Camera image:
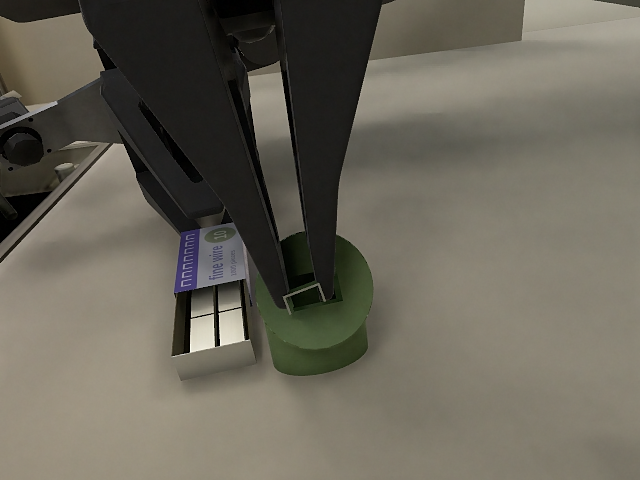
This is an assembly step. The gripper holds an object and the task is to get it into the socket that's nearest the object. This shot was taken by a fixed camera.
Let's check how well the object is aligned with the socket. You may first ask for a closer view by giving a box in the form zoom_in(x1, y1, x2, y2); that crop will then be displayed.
zoom_in(240, 200, 380, 340)
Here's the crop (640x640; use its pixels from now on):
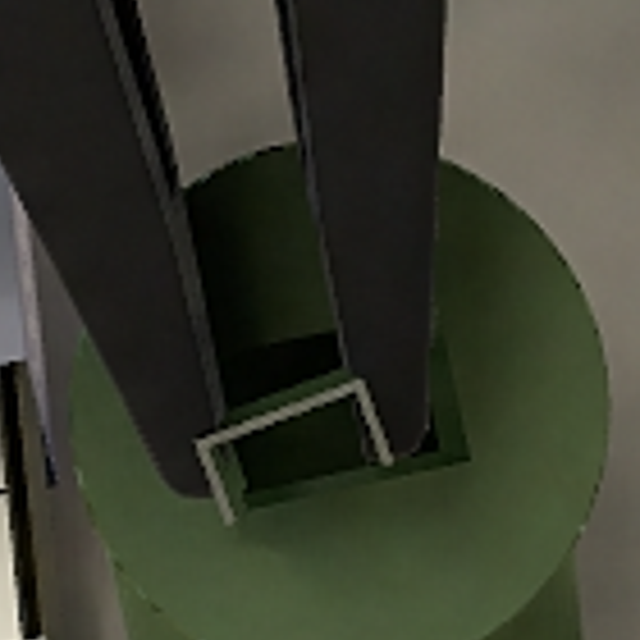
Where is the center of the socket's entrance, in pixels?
(343, 408)
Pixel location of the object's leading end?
(294, 425)
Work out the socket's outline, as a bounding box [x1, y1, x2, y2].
[215, 307, 470, 510]
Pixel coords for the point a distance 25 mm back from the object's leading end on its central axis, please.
(294, 451)
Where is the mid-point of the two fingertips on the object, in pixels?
(294, 442)
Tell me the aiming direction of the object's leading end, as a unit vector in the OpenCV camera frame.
[-0.03, 0.06, 1.00]
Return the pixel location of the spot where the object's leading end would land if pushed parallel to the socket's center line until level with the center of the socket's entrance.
(292, 424)
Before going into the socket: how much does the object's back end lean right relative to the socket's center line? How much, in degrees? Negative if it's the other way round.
-4
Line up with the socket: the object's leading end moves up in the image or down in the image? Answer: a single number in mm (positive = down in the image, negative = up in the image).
-1
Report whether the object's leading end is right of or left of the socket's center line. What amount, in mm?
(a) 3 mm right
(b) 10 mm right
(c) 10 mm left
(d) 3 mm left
d
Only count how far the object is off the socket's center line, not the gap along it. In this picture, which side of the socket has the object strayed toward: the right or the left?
It has strayed toward the left.
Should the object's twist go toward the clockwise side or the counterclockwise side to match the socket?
clockwise
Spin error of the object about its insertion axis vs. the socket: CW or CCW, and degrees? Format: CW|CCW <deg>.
CCW 9
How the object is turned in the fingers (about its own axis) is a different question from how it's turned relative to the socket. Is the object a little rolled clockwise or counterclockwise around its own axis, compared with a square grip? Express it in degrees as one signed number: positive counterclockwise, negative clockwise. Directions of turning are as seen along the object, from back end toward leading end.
9
